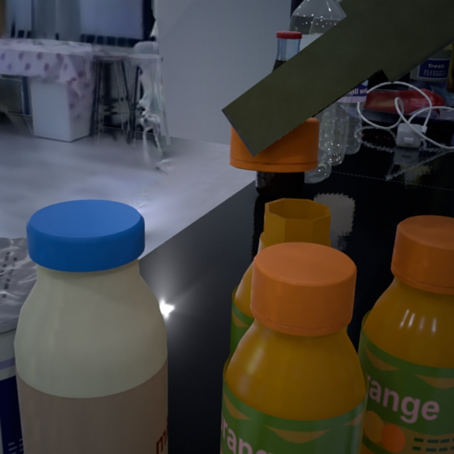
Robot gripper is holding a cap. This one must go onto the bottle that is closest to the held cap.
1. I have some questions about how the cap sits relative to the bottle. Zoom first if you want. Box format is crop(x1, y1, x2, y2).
crop(140, 100, 360, 320)
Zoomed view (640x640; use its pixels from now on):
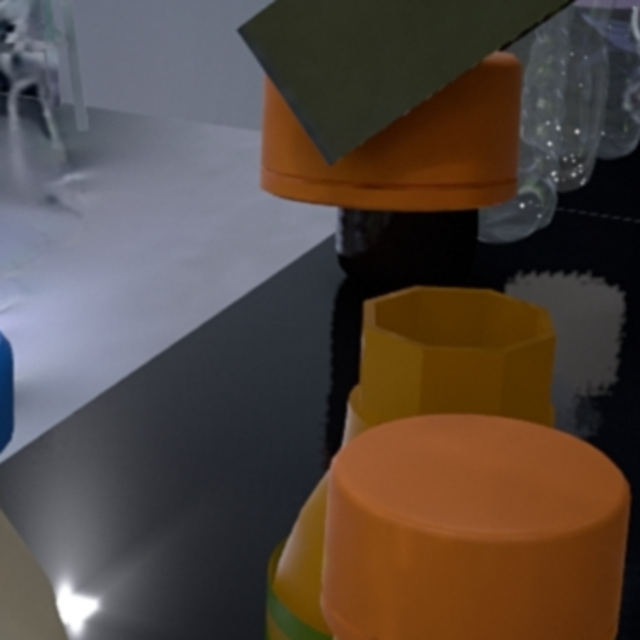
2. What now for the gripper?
Swing the cap's rear end 8° toward the camera, pivoting on its leading end. Move the cap 10.2 mm right and 9.1 mm away from the camera. Then push it straight on.
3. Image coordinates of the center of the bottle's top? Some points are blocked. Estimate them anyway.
(458, 318)
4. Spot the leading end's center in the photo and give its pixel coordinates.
(387, 193)
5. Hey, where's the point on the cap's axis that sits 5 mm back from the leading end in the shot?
(389, 153)
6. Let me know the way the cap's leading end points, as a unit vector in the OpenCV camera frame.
[-0.03, 0.97, 0.23]
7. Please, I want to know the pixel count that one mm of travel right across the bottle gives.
7.5
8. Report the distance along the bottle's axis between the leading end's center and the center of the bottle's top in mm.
19.3 mm
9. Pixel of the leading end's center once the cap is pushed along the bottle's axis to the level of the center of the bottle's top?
(378, 336)
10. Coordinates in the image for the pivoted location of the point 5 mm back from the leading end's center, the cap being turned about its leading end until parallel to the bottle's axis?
(389, 154)
